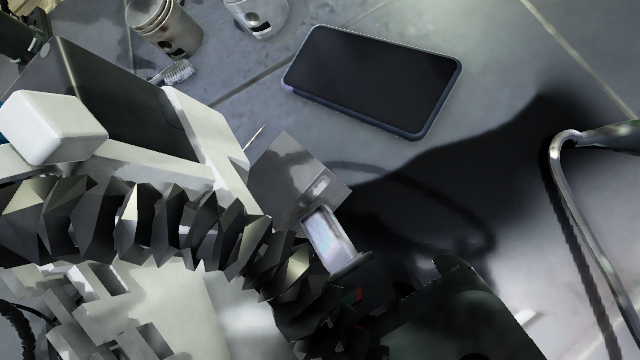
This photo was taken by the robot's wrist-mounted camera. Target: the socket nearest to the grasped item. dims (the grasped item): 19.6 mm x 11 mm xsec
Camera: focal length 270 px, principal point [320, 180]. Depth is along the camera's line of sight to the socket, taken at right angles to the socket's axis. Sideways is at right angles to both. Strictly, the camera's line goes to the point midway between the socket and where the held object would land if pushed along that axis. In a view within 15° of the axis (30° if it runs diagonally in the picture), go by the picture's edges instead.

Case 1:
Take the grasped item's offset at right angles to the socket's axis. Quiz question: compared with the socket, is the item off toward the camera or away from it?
Toward it

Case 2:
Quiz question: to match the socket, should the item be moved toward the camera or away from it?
Away from it

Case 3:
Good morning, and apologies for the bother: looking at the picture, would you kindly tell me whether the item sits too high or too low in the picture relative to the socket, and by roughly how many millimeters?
Too low, by 9 mm

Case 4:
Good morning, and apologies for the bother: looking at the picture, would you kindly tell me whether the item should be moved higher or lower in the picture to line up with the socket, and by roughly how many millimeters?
Higher, by 9 mm

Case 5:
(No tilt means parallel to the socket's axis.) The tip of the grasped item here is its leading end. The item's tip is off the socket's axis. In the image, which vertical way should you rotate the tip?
Down

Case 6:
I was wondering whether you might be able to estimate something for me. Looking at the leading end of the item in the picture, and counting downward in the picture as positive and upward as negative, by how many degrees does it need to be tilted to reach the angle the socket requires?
+13°

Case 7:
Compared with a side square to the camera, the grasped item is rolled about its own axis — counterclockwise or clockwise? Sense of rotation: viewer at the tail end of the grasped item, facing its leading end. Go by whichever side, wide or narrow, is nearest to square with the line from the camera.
Counterclockwise

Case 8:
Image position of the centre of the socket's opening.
[314, 193]

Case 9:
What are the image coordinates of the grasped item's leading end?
[312, 211]

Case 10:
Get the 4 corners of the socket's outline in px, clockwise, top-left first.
[322, 176], [329, 182], [306, 208], [297, 204]

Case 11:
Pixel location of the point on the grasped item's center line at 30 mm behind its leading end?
[338, 254]

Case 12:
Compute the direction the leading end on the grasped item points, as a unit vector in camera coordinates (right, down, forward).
[-0.50, -0.78, 0.38]

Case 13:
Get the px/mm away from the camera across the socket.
0.6

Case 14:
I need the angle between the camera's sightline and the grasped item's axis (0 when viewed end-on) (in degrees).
73 degrees

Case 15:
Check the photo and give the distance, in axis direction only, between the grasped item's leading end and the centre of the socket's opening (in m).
0.010 m

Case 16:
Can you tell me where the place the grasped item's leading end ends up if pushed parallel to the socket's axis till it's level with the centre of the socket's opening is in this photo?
[302, 201]

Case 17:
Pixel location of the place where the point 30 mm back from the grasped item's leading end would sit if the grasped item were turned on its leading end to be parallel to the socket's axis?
[347, 246]

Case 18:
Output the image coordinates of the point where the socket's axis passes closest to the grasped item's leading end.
[324, 202]
